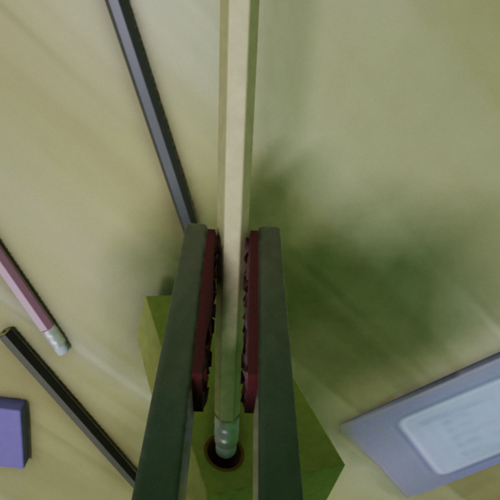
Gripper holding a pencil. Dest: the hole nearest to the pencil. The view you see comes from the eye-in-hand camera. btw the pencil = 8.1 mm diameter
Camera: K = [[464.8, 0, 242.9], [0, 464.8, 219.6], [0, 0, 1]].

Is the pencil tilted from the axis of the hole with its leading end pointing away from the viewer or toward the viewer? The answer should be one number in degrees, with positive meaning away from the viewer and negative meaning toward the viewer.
3.2

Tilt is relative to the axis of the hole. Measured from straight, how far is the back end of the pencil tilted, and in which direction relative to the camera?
3.2°, toward the camera

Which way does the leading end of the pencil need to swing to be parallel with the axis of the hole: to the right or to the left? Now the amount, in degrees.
11.6° left
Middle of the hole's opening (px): (224, 452)
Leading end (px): (225, 450)
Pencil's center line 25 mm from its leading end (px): (227, 396)
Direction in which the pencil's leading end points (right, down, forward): [-0.04, 0.89, 0.45]
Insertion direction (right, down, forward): [-0.24, 0.87, 0.43]
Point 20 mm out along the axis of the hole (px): (238, 411)

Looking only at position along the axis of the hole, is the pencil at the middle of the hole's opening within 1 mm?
Yes
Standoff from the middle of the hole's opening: 0.7 mm
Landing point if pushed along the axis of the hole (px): (225, 451)
